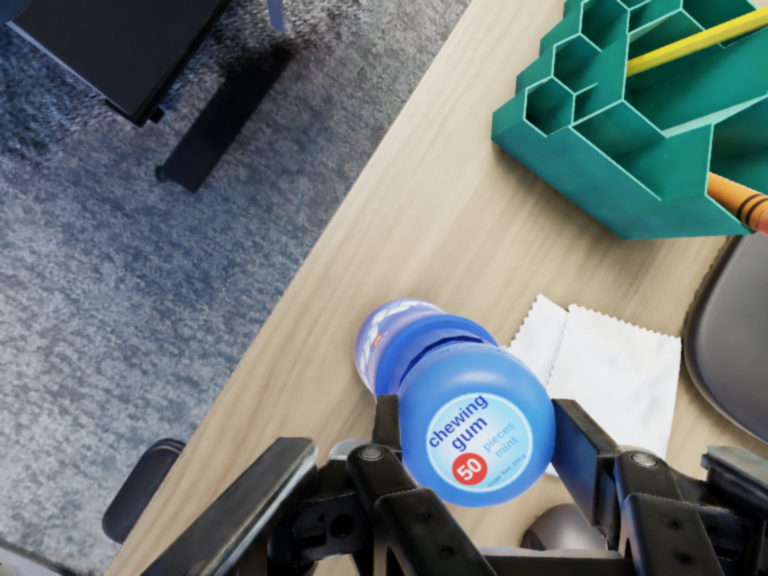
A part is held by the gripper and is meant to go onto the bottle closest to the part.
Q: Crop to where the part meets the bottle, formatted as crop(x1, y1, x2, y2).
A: crop(380, 300, 630, 550)
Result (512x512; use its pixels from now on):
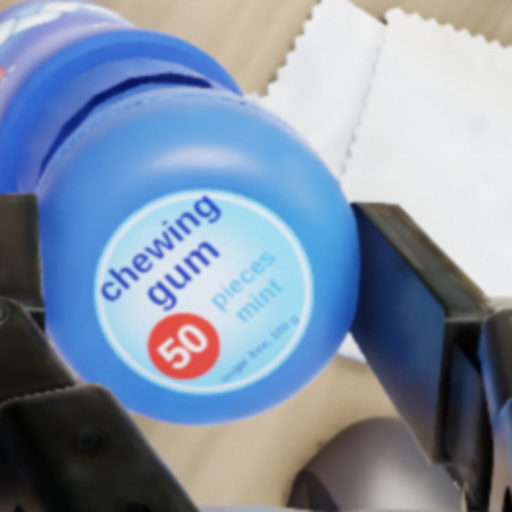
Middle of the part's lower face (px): [183, 237]
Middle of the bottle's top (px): [163, 199]
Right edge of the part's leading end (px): [342, 242]
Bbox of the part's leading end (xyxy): [29, 86, 341, 381]
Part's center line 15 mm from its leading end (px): [196, 277]
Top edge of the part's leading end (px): [187, 85]
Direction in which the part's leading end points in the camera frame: [0.04, -0.16, 0.99]
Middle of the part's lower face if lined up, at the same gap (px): [176, 211]
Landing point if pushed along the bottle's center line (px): [170, 224]
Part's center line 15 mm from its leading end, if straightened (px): [216, 269]

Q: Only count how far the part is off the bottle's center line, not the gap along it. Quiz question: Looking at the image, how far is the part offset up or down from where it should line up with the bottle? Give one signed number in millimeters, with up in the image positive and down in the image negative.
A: -5 mm

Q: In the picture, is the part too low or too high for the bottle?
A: It's too low in the picture.

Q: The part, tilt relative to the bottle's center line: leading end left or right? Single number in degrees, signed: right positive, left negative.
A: 12

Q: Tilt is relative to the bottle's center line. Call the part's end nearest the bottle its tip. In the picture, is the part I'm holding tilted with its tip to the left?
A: No

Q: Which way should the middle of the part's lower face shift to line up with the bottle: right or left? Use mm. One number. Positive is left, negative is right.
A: 1

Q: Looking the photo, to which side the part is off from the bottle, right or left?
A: Right

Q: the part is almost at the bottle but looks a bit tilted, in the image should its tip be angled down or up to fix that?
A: its tip should be angled down.
